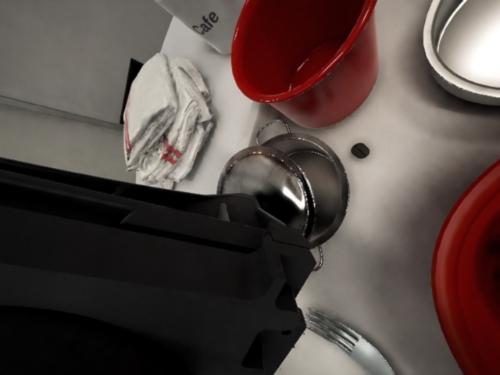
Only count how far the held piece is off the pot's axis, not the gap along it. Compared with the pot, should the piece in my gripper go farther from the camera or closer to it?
It should go closer to the camera.
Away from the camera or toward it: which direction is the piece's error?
Away from the camera.
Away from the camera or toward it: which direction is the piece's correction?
Toward the camera.
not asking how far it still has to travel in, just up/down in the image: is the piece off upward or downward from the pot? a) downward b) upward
a
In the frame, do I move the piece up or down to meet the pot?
up
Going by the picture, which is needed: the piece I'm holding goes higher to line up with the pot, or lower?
higher
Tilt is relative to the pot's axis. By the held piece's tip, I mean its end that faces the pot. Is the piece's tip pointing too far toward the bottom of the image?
No
